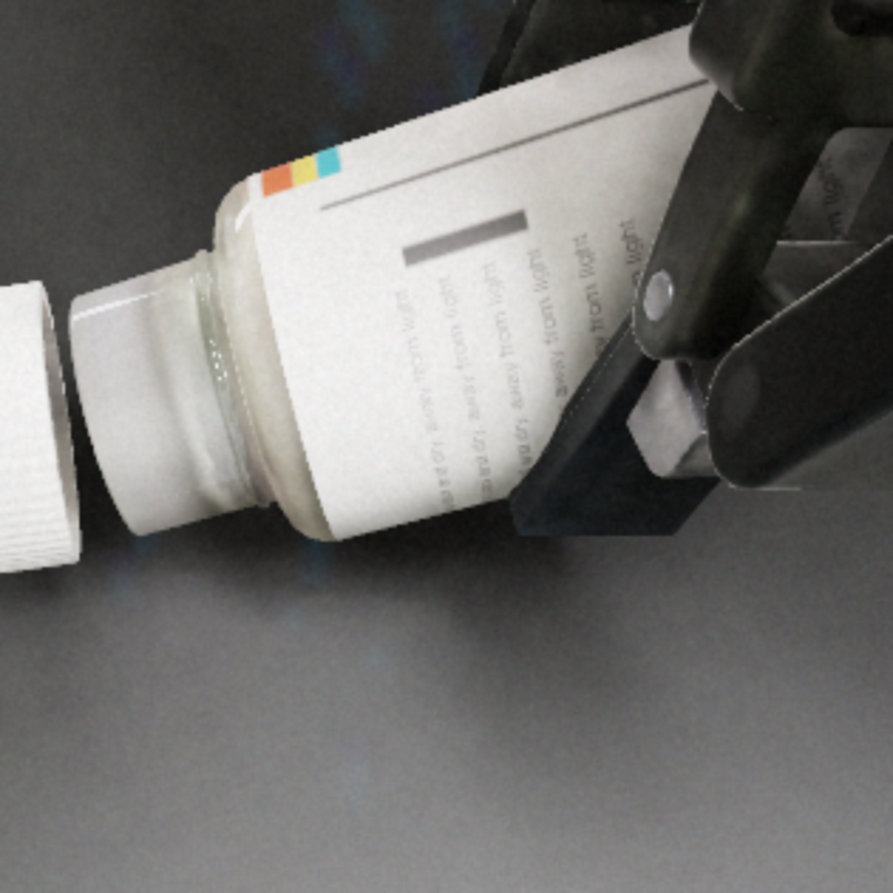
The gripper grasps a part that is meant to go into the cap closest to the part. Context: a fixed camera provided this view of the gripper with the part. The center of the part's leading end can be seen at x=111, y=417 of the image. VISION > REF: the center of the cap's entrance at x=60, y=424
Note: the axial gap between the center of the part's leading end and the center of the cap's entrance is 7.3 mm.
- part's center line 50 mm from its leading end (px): x=468, y=311
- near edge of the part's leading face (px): x=86, y=424
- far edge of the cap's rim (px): x=68, y=423
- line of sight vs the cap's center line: 86°
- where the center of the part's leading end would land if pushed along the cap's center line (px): x=61, y=425

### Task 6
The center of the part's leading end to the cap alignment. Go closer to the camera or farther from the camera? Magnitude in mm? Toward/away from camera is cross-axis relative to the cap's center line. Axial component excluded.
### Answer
Unclear from this view: somewhere between 19.0 mm closer and 7.0 mm farther. A closer look or another angle would help.

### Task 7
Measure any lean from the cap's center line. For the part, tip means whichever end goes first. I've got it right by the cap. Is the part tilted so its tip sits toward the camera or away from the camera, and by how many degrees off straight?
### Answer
Tip away from the camera, 9°
